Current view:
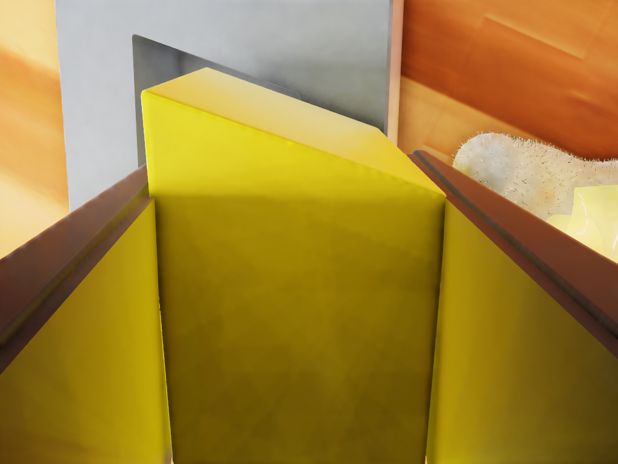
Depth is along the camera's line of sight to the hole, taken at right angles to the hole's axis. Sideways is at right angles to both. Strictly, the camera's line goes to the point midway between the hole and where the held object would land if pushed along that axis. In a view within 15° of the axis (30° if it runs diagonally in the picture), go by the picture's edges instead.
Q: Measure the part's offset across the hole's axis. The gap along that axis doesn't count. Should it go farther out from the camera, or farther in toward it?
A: Farther out from the camera, 12 mm.
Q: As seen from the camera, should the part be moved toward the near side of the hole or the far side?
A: far
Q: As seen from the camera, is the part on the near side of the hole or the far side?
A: near
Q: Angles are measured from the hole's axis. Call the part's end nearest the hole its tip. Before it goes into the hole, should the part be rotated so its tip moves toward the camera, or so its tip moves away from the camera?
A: It should be rotated so its tip moves toward the camera.
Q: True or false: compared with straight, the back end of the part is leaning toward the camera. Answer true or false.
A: true
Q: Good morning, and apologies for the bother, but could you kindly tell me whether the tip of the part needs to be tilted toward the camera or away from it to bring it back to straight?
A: Toward
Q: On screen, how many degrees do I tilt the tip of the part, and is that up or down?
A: 12.7°, down
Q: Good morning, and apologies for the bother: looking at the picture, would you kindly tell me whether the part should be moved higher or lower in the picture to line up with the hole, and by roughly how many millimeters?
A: Higher, by 11 mm
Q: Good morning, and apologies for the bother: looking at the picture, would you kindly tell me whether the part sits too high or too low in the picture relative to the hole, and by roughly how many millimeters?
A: Too low, by 11 mm
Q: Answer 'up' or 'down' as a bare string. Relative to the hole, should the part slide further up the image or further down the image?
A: up
